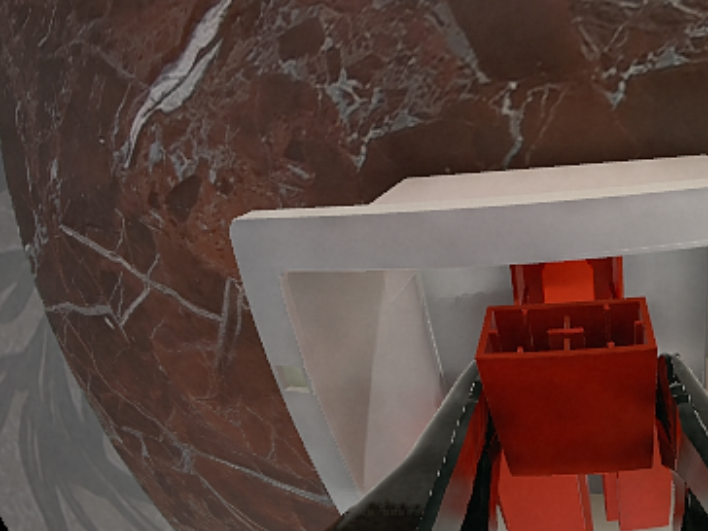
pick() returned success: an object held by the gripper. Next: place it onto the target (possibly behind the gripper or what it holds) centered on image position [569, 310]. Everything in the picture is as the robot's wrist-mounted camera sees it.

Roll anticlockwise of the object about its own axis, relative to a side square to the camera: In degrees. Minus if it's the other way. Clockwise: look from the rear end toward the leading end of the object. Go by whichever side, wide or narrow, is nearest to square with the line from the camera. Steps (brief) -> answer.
Across its leading end, its midline runs from (502, 372) to (645, 364)
Square to the camera, that would run from (501, 369) to (645, 367)
So it's rolled about 4° anticlockwise
So: +4
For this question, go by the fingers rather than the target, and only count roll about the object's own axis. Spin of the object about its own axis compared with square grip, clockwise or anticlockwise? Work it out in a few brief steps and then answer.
Across its leading end, its midline runs from (502, 372) to (645, 364)
Square in the fingers, that would run from (502, 371) to (645, 365)
So it's rolled about 2° anticlockwise
So: anticlockwise
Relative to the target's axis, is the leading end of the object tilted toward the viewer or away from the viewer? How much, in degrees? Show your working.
If it were straight, the object would be seen about 35° from end-on
It's seen about 45° from end-on
Its rear end leans 45 - 35 = 10° away from the viewer, so its leading end points toward the viewer
So: 10 degrees toward
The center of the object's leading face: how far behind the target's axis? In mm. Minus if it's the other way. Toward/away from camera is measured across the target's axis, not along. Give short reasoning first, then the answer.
Leading end at (573, 370), target at (569, 310)
Gap along the axis ≈ 34.9 mm
Pushed straight on, it lands at (570, 301)
Its miss has a component of 8.1 px toward the viewer
Scale that way ≈ 3.06 px/mm
Offset = 8.1 / 3.06 = 2.6 mm
So: -2.6
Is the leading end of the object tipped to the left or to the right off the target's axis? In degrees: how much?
1 degree right
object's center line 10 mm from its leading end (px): (573, 403)
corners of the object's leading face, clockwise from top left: (486, 305), (645, 295), (644, 417), (515, 425)
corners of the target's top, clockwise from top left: (505, 235), (622, 227), (627, 372), (523, 379)
